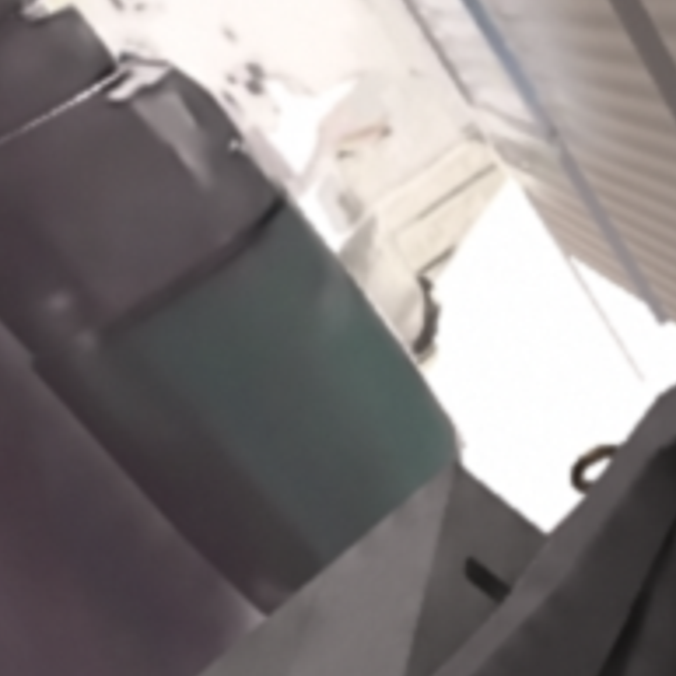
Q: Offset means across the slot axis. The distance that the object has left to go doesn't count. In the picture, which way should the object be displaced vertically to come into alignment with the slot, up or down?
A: Down
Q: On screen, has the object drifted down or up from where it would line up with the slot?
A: Up
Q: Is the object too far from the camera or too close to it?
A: Too far from the camera, by 3.5 mm.
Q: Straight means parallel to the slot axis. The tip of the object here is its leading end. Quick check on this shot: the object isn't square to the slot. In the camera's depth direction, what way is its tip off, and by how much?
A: Toward the camera, 8°
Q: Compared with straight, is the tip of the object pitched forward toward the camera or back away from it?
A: The tip is pitched forward toward the camera.
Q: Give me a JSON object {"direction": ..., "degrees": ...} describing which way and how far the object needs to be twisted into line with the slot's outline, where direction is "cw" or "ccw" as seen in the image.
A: {"direction": "cw", "degrees": 23}
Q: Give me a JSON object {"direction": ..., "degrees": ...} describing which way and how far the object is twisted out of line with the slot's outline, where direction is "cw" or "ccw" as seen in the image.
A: {"direction": "ccw", "degrees": 23}
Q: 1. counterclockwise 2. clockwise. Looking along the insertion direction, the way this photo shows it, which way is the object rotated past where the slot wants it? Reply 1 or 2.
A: 1
